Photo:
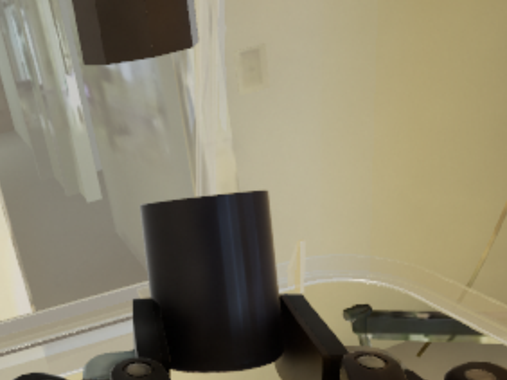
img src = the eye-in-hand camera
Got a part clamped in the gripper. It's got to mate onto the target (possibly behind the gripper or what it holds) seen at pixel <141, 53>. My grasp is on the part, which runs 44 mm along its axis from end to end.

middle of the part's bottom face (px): (202, 197)
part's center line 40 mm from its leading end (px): (219, 344)
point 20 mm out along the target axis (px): (154, 132)
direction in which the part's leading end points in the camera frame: [-0.11, -0.99, -0.01]
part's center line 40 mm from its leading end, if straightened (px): (220, 325)
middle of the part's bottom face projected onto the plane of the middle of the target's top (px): (182, 45)

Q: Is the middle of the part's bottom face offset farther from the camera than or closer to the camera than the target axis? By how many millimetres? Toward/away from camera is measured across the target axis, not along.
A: Unclear from this view: somewhere between 11.0 mm closer and 7.0 mm farther. A closer look or another angle would help.

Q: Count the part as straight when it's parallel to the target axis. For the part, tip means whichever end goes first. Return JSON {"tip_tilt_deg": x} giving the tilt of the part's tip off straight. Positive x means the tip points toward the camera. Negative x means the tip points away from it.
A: {"tip_tilt_deg": -20}

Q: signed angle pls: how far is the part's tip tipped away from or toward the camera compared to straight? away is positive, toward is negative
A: +20°
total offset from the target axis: 10.4 mm
